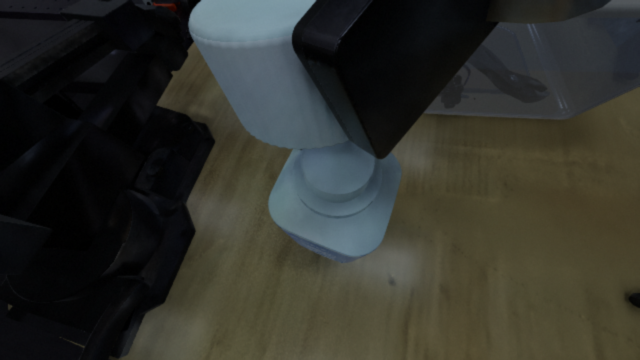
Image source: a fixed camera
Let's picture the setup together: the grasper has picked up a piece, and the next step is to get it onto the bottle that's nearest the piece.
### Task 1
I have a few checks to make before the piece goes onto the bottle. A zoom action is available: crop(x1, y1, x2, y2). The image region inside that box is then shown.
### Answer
crop(160, 0, 460, 300)
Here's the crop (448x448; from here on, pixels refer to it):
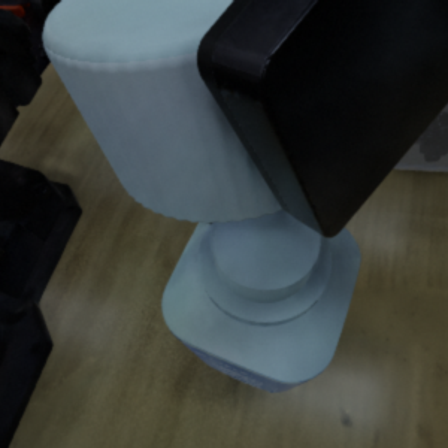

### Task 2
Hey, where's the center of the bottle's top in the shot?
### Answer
(265, 238)

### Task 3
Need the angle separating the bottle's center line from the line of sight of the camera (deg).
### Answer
28°

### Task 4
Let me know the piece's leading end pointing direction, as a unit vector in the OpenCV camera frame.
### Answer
[0.18, 0.57, 0.80]

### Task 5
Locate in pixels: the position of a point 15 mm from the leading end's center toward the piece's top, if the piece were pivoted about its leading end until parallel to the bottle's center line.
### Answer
(231, 36)

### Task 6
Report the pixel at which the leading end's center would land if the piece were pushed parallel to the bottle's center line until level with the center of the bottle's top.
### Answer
(243, 232)

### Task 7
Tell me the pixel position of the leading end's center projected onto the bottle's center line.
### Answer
(271, 138)

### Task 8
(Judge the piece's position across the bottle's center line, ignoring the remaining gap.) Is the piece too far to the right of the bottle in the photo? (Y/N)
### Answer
N

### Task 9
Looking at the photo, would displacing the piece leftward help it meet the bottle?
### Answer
No

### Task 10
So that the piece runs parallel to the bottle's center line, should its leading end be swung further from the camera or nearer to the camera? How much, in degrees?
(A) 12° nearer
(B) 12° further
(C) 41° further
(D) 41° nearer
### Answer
B

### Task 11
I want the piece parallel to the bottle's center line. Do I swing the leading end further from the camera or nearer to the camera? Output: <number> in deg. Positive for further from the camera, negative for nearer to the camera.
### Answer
12

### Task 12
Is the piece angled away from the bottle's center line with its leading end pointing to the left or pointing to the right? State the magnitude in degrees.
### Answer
right, 8°

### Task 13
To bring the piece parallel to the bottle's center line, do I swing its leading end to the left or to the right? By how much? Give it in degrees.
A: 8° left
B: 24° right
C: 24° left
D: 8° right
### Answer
A
